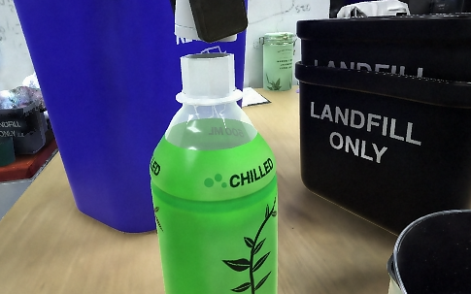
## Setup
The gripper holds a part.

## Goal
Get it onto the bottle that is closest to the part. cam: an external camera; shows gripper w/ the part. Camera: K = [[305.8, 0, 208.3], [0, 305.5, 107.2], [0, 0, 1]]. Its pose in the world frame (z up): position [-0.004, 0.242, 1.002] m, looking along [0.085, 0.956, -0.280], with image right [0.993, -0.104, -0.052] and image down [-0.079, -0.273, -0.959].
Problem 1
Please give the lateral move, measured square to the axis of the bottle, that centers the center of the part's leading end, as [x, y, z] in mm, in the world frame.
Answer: [-0.4, -8.2, 0.0]
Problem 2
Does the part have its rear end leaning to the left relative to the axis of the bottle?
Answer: No
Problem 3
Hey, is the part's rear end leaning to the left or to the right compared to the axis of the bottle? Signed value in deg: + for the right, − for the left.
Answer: 8
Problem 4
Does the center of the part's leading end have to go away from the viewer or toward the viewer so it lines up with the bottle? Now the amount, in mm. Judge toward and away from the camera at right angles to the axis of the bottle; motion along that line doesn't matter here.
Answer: Hard to tell from this view: probably between 18.0 mm toward and 1.0 mm toward. I'd look again from closer, or from another side.
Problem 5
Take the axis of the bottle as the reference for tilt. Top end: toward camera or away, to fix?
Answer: away
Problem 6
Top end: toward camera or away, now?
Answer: toward
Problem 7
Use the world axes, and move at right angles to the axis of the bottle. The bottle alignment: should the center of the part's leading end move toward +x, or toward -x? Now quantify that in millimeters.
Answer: 0.4 mm -x
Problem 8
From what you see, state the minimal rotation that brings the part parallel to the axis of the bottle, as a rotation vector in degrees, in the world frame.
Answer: [-5, -7, 0]
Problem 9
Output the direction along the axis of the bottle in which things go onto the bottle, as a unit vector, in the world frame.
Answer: [0.00, 0.00, -1.00]
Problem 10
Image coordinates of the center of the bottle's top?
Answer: (207, 55)
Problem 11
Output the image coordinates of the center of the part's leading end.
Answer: (205, 36)
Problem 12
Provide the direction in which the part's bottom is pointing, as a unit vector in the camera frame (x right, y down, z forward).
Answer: [-0.08, 0.93, 0.36]
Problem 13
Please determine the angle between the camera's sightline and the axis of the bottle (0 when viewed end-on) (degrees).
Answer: 83
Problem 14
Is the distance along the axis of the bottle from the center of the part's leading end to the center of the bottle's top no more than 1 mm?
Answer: No
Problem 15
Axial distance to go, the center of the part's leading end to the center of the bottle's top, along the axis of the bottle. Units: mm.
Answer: 8.2 mm
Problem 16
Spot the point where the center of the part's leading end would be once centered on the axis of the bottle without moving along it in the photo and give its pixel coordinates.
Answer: (206, 37)
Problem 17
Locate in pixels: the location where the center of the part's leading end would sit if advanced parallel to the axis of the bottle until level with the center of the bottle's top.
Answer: (206, 53)
